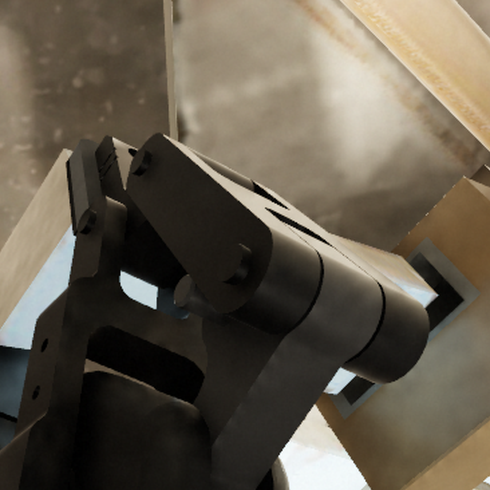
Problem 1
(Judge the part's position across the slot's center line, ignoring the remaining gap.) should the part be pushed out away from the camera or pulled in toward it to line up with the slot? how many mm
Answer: pulled in toward the camera, 4 mm

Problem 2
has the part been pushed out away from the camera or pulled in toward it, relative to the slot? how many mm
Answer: pushed out away from the camera, 4 mm
